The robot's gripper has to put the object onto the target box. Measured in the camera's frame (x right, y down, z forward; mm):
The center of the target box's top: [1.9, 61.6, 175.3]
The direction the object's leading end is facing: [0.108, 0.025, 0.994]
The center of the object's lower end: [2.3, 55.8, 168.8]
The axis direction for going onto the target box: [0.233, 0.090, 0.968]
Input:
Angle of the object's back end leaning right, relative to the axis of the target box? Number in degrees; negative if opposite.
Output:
7
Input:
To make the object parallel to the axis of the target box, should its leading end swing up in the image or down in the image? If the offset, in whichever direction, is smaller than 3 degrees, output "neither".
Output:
Down
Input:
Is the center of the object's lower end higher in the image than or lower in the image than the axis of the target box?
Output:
Higher
